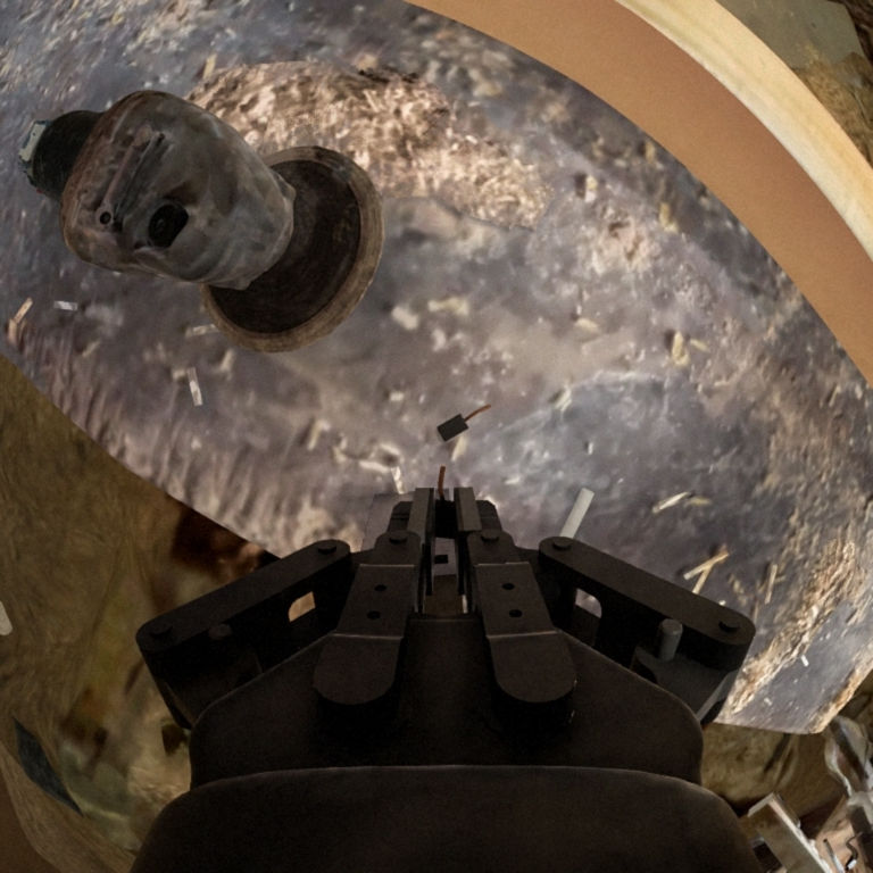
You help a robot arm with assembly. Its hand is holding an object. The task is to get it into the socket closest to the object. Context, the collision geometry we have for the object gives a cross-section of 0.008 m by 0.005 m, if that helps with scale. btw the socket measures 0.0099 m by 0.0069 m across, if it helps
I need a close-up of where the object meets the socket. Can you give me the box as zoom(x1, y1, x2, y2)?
zoom(380, 460, 510, 590)
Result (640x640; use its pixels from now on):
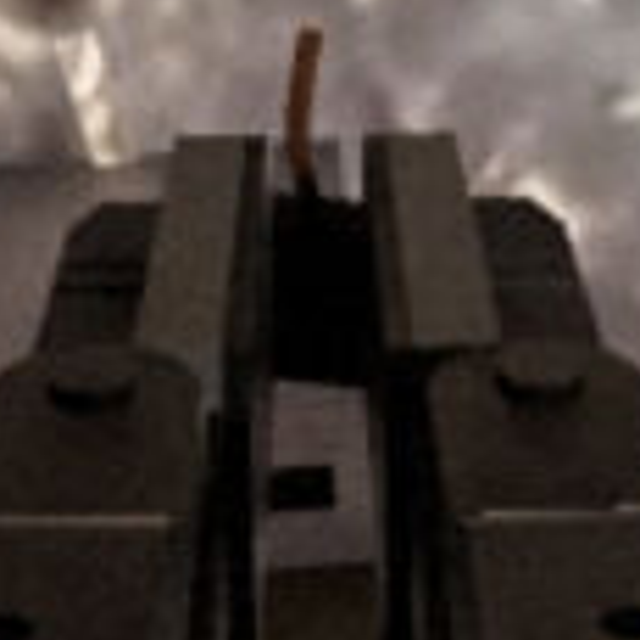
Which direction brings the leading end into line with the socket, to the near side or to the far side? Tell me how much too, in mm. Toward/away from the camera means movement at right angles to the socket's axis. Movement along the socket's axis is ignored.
0 mm
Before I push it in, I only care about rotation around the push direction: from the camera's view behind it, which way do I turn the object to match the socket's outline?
Counterclockwise
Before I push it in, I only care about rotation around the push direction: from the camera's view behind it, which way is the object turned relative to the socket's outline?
Clockwise
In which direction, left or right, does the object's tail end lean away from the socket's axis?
right
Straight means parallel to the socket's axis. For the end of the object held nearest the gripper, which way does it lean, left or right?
right
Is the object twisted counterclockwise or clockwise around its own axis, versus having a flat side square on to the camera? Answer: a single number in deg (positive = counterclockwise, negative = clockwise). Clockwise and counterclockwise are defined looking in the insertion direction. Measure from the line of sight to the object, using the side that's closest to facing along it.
-12
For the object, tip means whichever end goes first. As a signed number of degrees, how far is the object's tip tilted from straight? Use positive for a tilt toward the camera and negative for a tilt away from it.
-8°
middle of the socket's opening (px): [273, 490]
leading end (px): [317, 366]
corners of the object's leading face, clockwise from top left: [273, 342], [374, 353], [362, 392], [258, 380]
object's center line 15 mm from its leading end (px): [314, 200]
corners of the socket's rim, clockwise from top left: [210, 473], [333, 462], [338, 508], [210, 519]
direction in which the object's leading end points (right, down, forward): [0.02, 0.91, 0.41]
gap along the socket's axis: 11 mm
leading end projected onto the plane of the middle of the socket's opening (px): [327, 486]
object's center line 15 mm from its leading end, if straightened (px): [301, 187]
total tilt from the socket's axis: 9°
